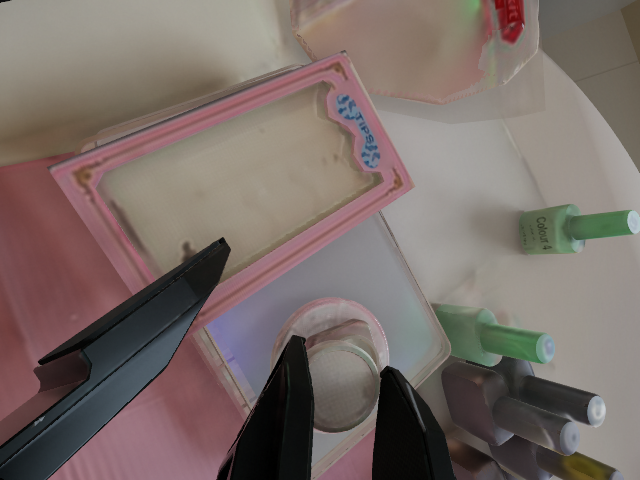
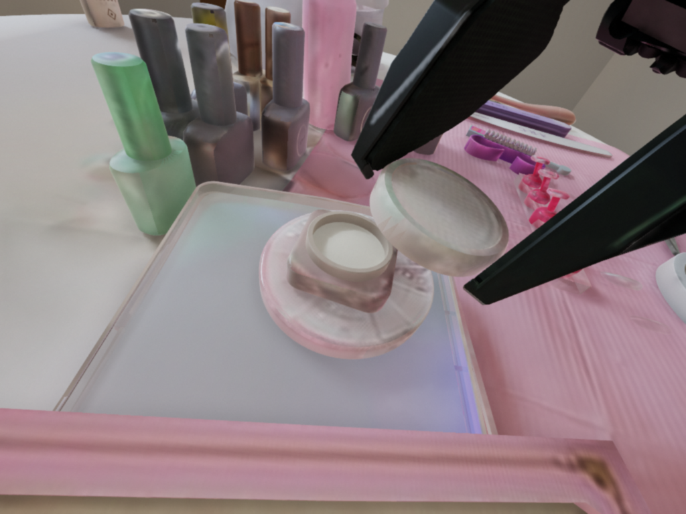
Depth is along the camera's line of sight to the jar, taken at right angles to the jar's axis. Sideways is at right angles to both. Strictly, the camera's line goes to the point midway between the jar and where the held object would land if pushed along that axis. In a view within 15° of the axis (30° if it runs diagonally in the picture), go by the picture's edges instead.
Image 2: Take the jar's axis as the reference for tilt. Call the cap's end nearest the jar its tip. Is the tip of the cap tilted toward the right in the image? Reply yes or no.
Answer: no
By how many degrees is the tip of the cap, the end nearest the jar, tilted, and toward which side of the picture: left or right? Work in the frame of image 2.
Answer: 8° to the left
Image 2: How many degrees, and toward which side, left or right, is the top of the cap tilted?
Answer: 8 degrees, right
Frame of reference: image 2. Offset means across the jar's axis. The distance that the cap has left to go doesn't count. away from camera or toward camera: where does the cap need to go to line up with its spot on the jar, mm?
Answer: away from camera, 3 mm
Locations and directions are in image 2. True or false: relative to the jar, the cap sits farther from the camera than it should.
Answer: False
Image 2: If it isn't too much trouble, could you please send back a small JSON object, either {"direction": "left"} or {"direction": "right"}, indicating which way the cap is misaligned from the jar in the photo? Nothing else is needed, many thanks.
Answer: {"direction": "right"}
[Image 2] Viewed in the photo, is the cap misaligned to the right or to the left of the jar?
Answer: Right
